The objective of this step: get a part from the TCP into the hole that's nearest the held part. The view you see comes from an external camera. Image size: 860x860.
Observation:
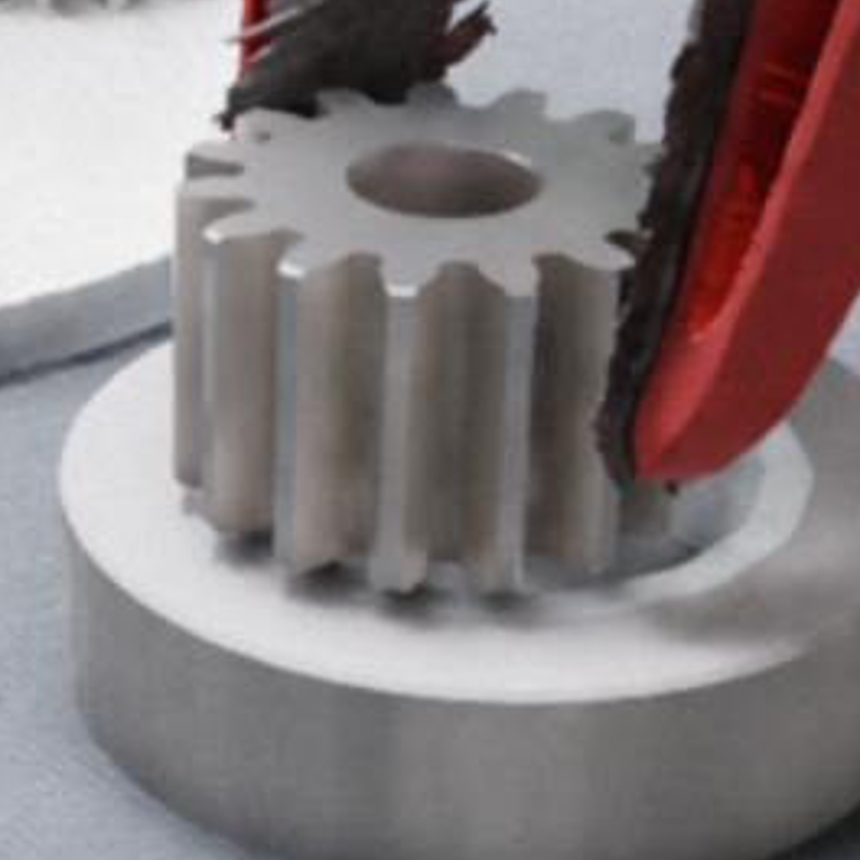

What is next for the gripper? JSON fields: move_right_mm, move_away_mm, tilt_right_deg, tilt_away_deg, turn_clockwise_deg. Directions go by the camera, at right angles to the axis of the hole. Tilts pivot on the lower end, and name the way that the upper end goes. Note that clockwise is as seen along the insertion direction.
{"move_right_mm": 5.4, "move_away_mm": 5.2, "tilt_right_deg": -1, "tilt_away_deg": -1, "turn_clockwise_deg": 0}
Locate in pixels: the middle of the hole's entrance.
x=496, y=459
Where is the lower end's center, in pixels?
x=431, y=468
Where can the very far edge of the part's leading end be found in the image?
x=437, y=356
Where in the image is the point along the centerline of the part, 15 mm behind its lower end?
x=439, y=302
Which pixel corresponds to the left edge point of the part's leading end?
x=174, y=457
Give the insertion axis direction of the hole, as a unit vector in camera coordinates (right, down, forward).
[0.03, 0.86, 0.52]
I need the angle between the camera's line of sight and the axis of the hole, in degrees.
62
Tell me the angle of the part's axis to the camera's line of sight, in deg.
62
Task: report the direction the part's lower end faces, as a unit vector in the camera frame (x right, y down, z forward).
[0.01, 0.86, 0.51]
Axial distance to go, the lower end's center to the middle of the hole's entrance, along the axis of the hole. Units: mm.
1.8 mm
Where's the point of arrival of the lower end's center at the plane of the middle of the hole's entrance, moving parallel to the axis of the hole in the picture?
x=430, y=487
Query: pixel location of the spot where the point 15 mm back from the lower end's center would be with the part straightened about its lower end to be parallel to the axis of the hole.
x=436, y=303
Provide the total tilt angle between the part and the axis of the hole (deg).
1
